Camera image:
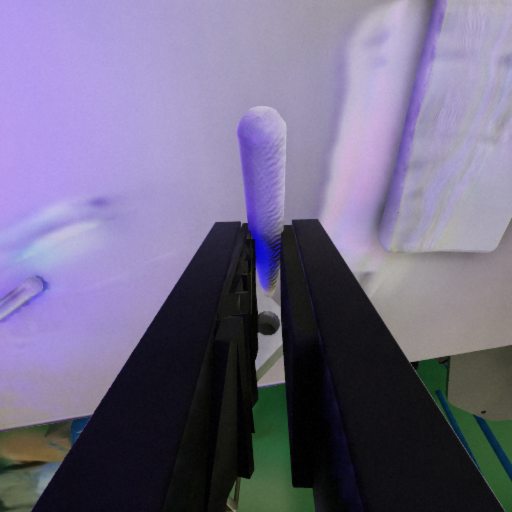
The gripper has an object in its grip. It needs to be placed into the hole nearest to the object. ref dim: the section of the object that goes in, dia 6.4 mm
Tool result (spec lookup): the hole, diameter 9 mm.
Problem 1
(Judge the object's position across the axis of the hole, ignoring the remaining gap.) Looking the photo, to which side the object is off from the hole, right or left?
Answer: Left
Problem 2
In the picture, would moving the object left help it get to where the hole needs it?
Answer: No
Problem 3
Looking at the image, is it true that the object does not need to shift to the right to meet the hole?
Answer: No
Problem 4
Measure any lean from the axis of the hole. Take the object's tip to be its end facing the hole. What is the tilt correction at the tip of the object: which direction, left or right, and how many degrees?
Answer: Left, 5°
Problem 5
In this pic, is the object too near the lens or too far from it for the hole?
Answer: Too far
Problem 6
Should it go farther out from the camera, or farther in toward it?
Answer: Farther in toward the camera, 4.7 mm.
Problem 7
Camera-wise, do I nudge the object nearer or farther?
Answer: nearer
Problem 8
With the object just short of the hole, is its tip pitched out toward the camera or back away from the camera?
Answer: Out toward the camera
